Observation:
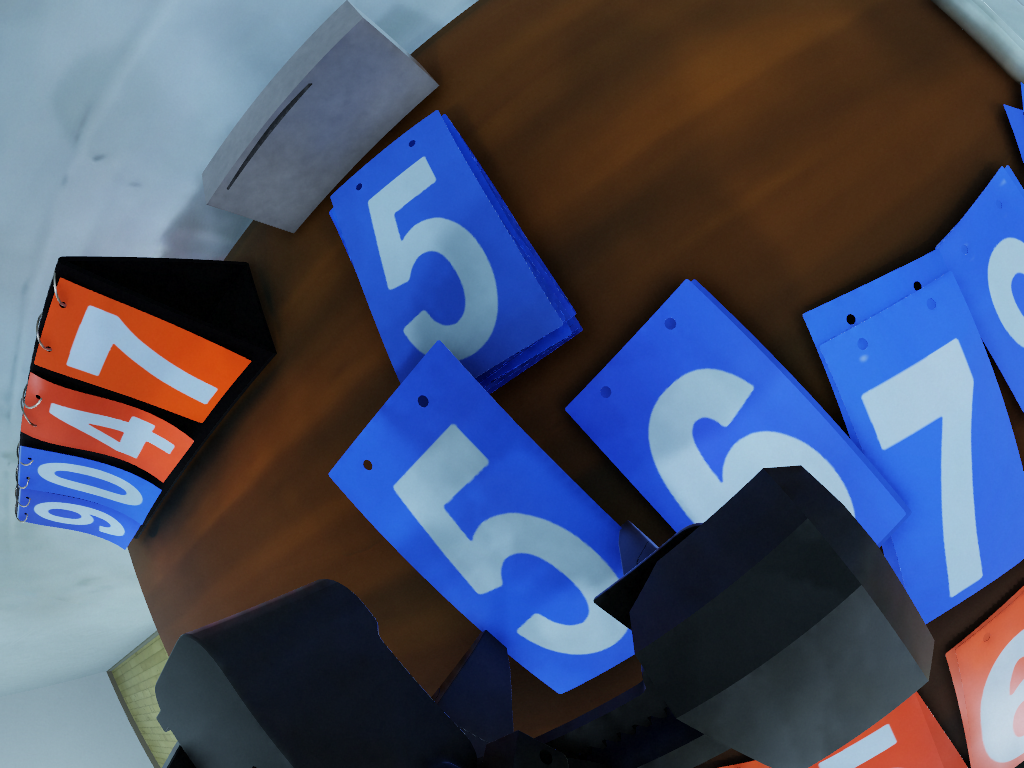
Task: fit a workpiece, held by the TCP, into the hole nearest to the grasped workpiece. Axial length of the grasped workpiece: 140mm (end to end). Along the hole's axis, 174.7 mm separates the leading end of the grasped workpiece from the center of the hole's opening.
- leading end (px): [374, 413]

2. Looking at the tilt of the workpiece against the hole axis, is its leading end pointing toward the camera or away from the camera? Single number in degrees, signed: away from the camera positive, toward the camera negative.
-4

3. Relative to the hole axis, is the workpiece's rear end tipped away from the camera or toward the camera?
away

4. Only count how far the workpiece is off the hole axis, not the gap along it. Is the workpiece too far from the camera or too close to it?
Too far from the camera, by 9.2 mm.

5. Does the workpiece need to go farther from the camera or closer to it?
Closer to the camera, by 9.2 mm.
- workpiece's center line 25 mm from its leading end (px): [418, 460]

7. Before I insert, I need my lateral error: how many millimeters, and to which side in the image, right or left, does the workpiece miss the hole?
2.1 mm, right

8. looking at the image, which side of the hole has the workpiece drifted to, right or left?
right
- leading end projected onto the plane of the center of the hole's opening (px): [271, 147]
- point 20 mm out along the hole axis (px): [269, 156]
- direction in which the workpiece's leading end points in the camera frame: [-0.71, -0.70, 0.09]
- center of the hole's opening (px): [264, 137]
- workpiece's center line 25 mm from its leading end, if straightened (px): [401, 471]
